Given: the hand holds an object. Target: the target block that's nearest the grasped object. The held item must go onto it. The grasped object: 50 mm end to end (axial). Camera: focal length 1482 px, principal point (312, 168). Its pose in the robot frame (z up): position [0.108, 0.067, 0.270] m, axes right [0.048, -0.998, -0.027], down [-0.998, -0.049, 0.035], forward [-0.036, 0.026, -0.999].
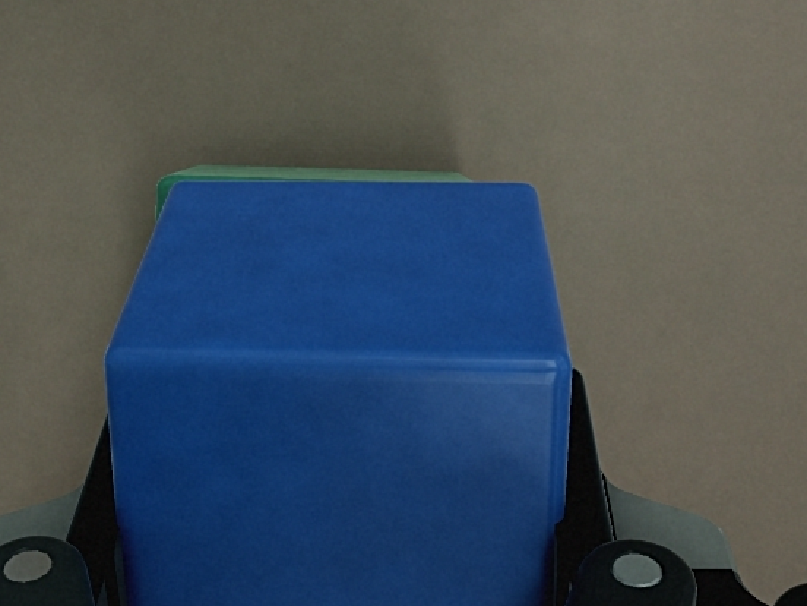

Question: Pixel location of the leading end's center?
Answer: (354, 339)
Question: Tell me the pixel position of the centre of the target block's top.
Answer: (317, 346)
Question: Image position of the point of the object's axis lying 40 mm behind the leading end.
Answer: (341, 503)
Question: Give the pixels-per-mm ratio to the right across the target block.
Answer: 6.7
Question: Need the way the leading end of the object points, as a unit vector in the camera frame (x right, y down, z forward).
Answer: [0.06, -0.37, 0.93]
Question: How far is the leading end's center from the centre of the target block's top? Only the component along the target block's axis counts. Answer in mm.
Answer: Can't tell exactly from nearly end-on: roughly 6 to 29 mm. A look from the side would settle it.
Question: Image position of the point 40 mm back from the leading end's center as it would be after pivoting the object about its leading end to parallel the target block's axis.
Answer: (354, 391)
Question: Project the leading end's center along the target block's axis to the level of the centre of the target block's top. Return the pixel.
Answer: (354, 328)
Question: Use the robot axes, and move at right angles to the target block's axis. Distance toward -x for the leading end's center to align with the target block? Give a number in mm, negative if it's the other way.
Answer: 3.0
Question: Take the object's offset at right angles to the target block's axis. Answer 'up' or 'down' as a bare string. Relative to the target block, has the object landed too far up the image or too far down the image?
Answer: up
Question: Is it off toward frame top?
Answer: Yes
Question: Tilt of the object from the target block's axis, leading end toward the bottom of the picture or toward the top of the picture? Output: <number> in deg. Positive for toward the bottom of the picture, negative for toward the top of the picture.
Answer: -20
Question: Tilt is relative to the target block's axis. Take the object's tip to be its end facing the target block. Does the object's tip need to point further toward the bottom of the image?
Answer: Yes
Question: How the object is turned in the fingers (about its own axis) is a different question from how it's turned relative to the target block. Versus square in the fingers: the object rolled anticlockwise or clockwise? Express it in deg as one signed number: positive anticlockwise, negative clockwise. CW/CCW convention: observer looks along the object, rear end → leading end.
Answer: -1
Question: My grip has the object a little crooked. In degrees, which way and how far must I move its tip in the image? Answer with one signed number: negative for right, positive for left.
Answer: 2°
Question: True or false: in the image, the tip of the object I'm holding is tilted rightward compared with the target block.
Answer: True
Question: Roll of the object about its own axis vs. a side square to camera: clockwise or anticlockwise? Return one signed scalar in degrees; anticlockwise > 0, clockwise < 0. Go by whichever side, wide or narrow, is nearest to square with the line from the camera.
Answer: 4
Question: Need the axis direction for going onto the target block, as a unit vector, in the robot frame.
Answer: [0.00, 0.00, -1.00]
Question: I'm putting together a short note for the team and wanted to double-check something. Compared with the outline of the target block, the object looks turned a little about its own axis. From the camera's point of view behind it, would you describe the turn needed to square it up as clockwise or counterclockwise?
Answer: Clockwise
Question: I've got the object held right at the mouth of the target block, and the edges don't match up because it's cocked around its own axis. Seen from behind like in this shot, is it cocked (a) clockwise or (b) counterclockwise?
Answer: b
